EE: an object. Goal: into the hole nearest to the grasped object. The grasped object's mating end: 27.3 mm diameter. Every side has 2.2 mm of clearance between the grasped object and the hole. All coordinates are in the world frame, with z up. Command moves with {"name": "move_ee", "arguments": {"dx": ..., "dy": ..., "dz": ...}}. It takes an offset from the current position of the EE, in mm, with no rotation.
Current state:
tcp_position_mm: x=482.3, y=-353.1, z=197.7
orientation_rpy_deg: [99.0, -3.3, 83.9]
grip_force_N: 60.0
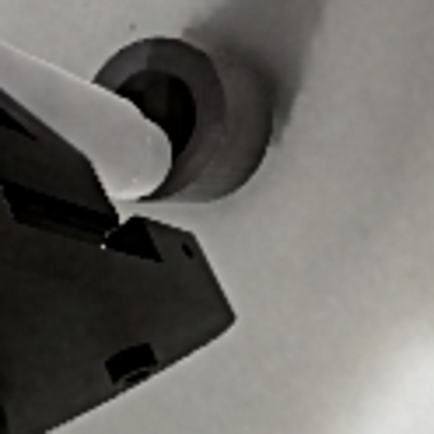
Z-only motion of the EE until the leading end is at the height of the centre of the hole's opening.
{"name": "move_ee", "arguments": {"dx": 0.0, "dy": 0.0, "dz": -4.3}}
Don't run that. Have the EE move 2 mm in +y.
{"name": "move_ee", "arguments": {"dx": 0.0, "dy": 2.0, "dz": 0.0}}
